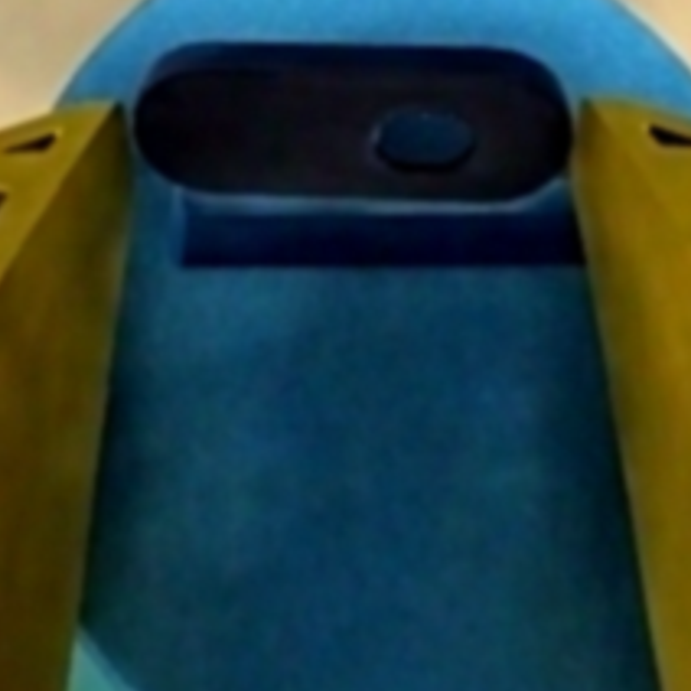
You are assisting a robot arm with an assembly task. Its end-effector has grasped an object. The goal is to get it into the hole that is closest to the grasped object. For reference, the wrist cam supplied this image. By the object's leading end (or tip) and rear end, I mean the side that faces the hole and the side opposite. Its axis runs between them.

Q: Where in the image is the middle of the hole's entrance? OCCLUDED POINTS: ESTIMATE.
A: [386, 222]

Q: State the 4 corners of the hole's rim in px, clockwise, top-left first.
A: [174, 182], [597, 178], [618, 265], [163, 268]

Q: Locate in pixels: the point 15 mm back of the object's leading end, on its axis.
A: [350, 92]

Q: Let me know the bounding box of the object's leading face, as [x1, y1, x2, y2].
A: [182, 170, 524, 209]

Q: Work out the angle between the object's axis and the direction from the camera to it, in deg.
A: 41°

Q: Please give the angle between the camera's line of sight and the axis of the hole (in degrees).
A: 19°

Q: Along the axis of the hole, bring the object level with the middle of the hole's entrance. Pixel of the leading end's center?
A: [349, 219]

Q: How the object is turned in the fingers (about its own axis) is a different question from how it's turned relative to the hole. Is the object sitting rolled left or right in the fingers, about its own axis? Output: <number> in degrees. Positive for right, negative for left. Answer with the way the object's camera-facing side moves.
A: -1

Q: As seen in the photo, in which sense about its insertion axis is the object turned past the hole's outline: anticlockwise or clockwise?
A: clockwise

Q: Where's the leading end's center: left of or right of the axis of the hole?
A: left

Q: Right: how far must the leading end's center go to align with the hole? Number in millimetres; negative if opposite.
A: +4.7

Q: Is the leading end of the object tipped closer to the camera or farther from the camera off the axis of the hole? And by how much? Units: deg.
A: closer, 21°

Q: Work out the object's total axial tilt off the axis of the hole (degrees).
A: 21°
